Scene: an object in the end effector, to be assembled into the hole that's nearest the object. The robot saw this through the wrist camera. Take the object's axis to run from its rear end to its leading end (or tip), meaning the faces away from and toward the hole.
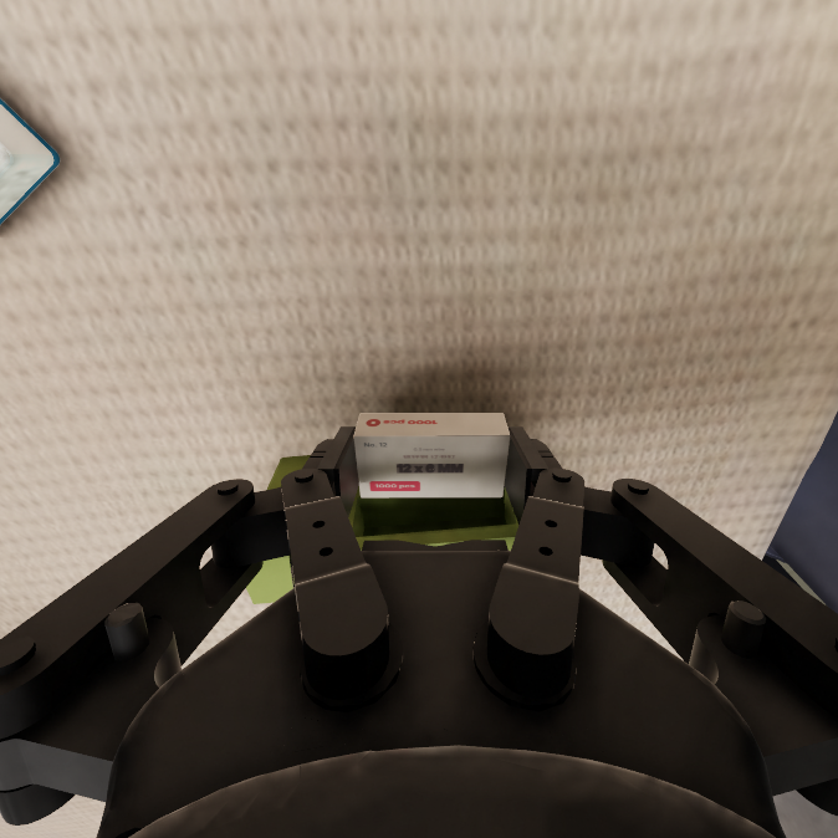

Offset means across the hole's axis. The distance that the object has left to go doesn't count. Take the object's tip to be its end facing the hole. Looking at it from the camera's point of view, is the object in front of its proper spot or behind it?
behind
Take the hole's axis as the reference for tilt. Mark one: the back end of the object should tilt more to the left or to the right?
left
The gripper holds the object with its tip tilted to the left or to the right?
The tip is tilted to the left.
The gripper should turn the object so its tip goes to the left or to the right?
So the tip goes to the right.
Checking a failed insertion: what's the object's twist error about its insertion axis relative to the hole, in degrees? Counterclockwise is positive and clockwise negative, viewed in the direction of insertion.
-2°
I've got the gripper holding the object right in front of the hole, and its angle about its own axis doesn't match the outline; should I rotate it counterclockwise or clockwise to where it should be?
Rotate it 2° counterclockwise.
